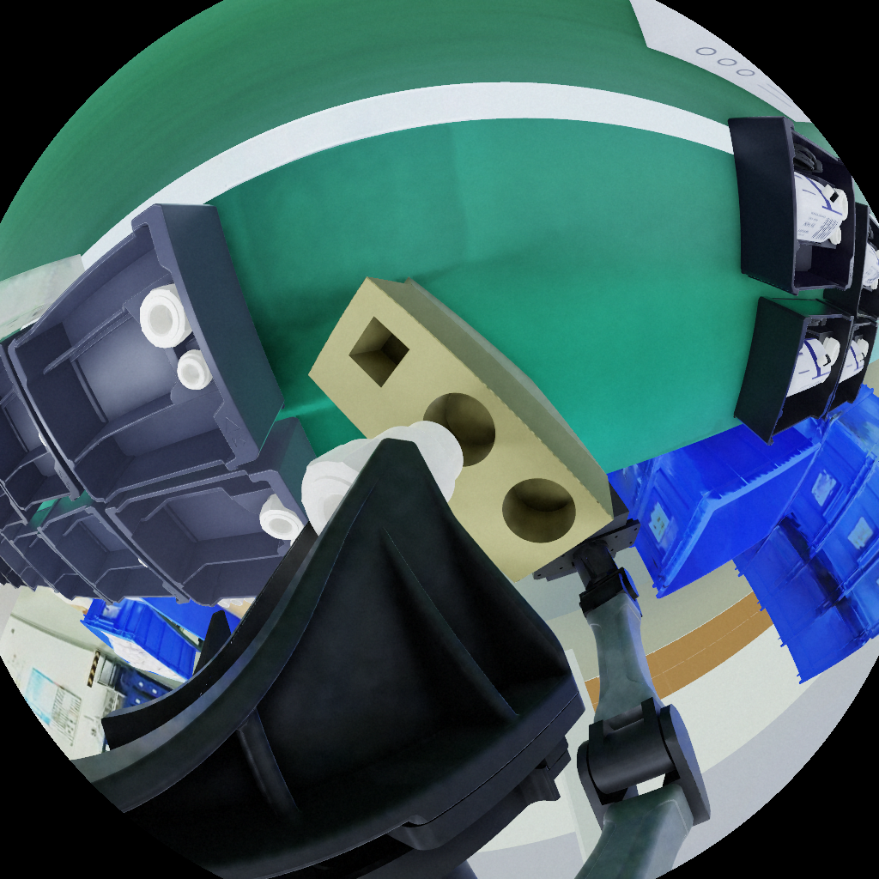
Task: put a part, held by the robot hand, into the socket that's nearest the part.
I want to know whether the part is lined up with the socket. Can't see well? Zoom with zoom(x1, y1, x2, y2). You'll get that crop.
zoom(370, 350, 550, 530)
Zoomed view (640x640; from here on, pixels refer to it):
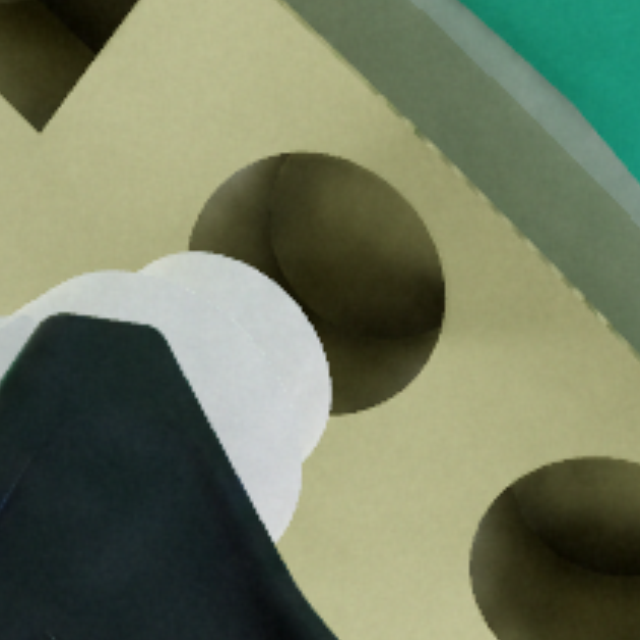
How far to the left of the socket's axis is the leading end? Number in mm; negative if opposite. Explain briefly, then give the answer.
Leading end at (218, 367), socket at (311, 287)
Gap along the axis ≈ 28.5 mm
Pushed straight in, it lands at (298, 297)
Its miss has a component of 12.2 px to the left
Scale that way ≈ 6.74 px/mm
Offset = 12.2 / 6.74 = 1.8 mm
So: 1.8
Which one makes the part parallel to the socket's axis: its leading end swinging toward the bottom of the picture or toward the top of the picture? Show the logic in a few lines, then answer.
Leading end at (218, 367)
10 mm back along its center line: (178, 403)
If it were straight, that would be at (184, 398)
The difference has a component of 6.4 px toward the bottom of the picture
At about 8.08 px/mm, that's 6.4 / 8.08 = 0.8 mm
Its back end leans asin(0.8 / 10) = 5° that way, so its leading end points toward the top of the picture
So: Down
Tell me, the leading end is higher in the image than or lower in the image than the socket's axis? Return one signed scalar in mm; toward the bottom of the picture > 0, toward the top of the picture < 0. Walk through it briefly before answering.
Leading end at (218, 367), socket at (311, 287)
Gap along the axis ≈ 28.5 mm
Pushed straight in, it lands at (298, 297)
Its miss has a component of 11.2 px toward the bottom of the picture
Scale that way ≈ 6.76 px/mm
Offset = 11.2 / 6.76 = 1.7 mm
So: 1.7
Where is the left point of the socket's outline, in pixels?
(186, 272)
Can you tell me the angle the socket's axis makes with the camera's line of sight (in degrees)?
26°
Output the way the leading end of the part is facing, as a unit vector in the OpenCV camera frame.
[0.45, -0.37, 0.81]
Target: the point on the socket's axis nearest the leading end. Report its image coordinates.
(232, 357)
